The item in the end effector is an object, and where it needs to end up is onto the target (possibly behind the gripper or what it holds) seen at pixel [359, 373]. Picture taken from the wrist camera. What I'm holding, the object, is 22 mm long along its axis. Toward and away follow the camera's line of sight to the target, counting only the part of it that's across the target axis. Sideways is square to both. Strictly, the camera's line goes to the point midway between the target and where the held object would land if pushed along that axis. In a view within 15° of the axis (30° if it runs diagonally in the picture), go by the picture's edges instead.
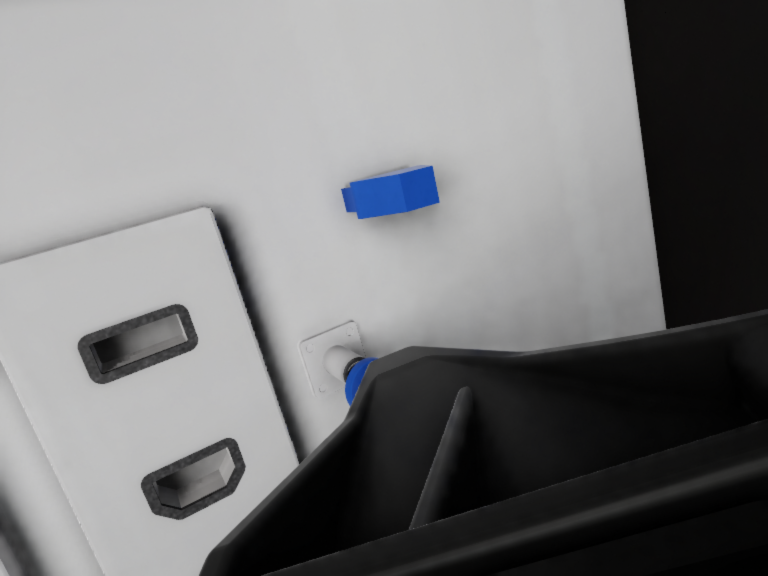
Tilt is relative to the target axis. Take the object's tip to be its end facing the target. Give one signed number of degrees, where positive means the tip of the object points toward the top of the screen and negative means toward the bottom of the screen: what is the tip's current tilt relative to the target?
-7
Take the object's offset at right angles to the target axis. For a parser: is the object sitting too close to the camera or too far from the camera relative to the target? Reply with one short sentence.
It is too far from the camera.
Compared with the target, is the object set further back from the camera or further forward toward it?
Further back
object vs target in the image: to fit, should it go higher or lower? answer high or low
high
